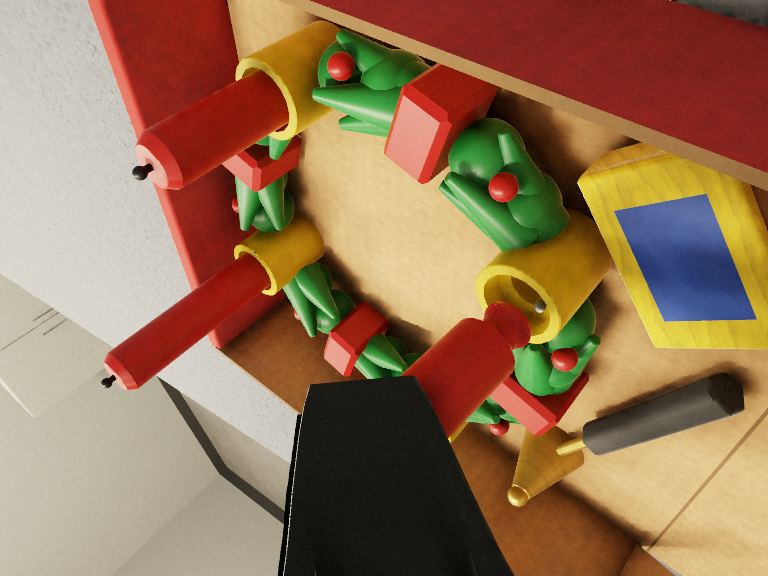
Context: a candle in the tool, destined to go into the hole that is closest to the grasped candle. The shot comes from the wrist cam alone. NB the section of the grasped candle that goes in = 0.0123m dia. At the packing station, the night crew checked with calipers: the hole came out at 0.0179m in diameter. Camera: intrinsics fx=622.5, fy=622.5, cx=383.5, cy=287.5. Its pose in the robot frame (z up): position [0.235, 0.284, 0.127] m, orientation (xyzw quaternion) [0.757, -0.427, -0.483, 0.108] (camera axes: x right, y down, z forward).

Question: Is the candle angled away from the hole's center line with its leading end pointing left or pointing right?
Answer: right
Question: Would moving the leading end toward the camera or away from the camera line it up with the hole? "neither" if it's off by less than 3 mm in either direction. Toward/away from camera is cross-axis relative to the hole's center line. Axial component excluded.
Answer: away
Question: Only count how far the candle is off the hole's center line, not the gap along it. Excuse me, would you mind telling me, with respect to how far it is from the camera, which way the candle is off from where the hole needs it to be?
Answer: Too near the camera
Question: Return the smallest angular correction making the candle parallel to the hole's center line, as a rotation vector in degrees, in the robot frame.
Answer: [3, 1, 0]
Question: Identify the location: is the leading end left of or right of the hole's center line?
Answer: right
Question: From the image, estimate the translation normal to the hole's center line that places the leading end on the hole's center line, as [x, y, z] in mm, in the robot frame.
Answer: [-6.1, 2.2, 0.0]
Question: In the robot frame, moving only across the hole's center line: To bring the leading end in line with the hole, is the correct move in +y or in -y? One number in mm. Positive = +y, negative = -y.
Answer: 2.2
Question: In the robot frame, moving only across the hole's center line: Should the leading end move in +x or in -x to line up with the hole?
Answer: -x
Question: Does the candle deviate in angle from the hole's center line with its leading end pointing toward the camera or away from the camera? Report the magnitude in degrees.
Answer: toward, 1.7 deg
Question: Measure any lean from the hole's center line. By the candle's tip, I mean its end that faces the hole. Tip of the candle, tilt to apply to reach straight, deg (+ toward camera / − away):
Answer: -1.7°
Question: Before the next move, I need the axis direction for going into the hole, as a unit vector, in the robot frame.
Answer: [0.00, 0.00, -1.00]
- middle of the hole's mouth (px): (515, 305)
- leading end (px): (511, 320)
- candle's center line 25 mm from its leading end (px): (441, 389)
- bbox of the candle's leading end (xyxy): [490, 299, 534, 342]
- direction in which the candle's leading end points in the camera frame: [0.69, -0.55, 0.47]
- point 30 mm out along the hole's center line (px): (443, 386)
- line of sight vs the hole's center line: 52.1 deg
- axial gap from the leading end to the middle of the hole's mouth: 8.9 mm
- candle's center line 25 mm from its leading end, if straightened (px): (447, 393)
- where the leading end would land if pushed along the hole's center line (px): (531, 298)
